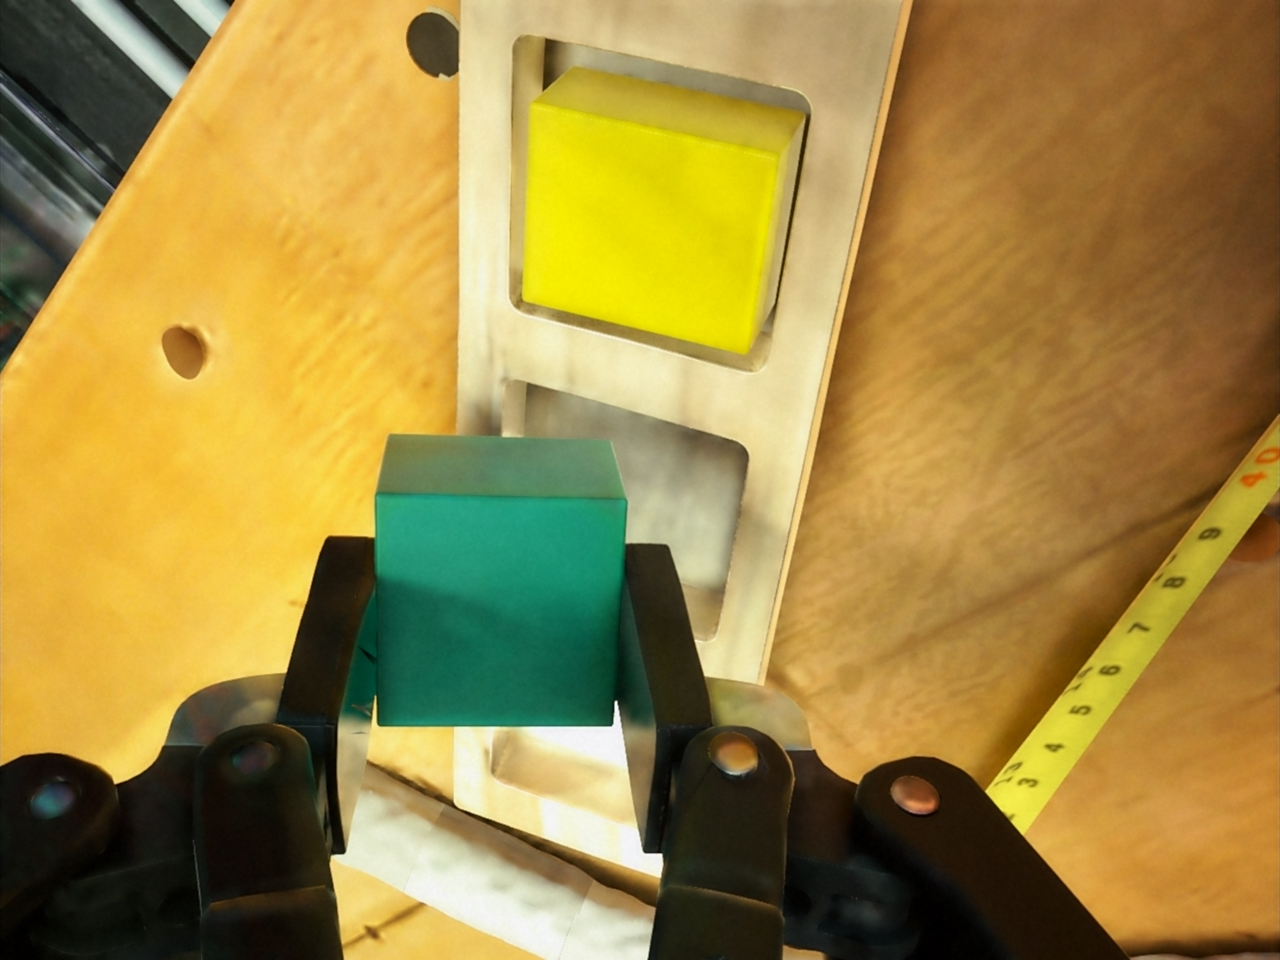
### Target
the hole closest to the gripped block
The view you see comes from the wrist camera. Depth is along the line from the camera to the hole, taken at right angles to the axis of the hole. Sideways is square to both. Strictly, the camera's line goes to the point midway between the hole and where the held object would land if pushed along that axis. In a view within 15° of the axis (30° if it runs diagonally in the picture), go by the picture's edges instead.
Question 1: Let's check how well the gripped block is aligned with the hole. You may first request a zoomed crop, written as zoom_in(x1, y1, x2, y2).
zoom_in(280, 140, 900, 760)
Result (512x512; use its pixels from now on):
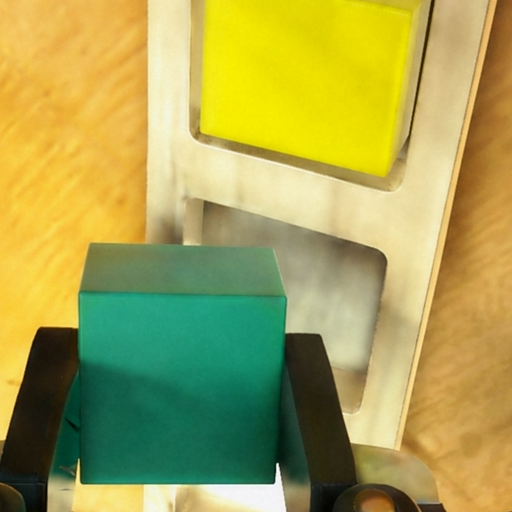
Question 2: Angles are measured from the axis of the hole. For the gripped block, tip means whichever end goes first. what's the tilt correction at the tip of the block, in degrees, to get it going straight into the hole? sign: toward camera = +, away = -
+25.1°
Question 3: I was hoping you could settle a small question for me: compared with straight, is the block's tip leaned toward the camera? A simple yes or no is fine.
No
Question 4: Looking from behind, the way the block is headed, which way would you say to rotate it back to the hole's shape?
Clockwise.
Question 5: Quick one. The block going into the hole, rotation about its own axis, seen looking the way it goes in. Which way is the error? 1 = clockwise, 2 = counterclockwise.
2
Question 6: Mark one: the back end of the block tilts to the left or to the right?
right
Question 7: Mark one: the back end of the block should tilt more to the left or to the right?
left
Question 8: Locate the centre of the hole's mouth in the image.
(275, 310)
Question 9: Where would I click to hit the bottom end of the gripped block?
(180, 333)
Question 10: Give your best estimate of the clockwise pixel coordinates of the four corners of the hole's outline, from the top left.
(185, 193), (390, 251), (359, 417), (178, 360)
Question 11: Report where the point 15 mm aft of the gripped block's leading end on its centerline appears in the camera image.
(180, 370)
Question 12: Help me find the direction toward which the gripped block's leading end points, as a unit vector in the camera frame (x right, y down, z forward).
[-0.11, -0.36, 0.93]
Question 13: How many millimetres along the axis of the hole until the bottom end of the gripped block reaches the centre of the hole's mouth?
13 mm
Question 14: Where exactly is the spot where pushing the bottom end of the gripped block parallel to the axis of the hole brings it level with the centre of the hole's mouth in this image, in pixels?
(209, 292)
